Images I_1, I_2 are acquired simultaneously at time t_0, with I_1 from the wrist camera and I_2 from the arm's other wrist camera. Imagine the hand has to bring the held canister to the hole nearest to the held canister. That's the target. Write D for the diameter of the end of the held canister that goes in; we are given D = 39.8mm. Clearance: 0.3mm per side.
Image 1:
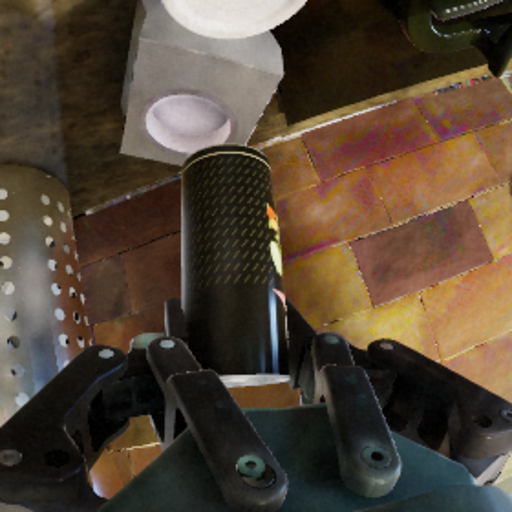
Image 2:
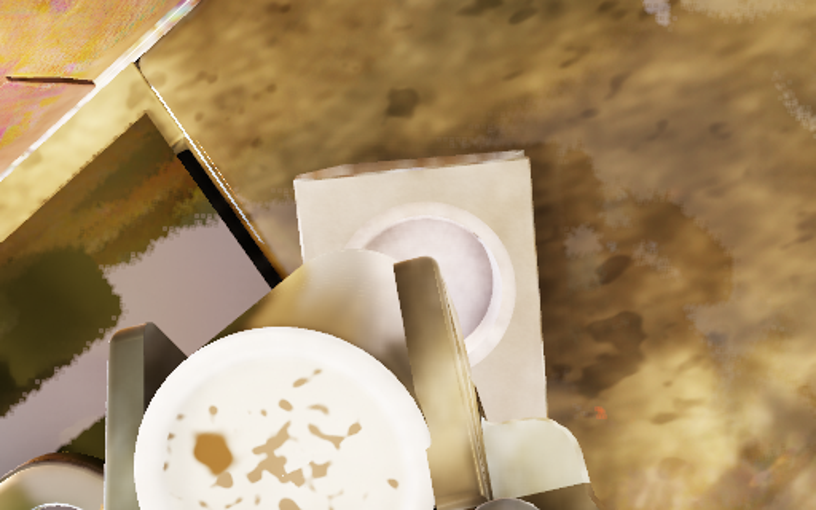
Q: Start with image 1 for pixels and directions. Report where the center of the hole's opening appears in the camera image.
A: (187, 125)
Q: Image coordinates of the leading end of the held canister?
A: (225, 169)
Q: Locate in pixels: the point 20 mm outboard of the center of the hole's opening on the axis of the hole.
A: (183, 157)
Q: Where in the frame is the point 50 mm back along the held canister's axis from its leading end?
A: (233, 276)
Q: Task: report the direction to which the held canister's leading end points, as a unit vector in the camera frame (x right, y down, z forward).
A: [0.00, -0.93, 0.37]
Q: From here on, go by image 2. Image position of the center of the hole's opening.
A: (424, 292)
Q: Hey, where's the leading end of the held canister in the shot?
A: (355, 332)
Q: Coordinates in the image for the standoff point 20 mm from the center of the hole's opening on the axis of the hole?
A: (433, 308)
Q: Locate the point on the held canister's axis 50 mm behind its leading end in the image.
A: (323, 391)
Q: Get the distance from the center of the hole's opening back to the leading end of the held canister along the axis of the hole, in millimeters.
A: 23.4 mm
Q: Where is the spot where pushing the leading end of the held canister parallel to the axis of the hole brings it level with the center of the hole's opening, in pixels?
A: (353, 311)
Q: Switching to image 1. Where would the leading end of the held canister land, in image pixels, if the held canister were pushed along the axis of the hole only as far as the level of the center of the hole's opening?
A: (227, 131)
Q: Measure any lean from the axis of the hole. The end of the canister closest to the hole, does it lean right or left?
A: It leans left.
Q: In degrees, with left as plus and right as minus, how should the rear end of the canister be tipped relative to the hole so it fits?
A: +7.0°
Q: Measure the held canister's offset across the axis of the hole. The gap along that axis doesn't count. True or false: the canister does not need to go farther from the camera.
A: True
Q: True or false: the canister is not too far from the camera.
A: False
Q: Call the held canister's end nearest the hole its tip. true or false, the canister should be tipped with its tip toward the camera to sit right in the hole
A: false
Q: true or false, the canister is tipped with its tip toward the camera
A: true
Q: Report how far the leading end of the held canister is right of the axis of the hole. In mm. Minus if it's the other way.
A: 19.2
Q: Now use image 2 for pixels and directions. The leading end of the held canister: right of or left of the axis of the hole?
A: Left
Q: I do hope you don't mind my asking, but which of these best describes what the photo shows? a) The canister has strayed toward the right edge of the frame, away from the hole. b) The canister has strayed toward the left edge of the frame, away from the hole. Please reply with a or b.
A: b
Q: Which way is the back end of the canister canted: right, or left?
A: It's canted left.
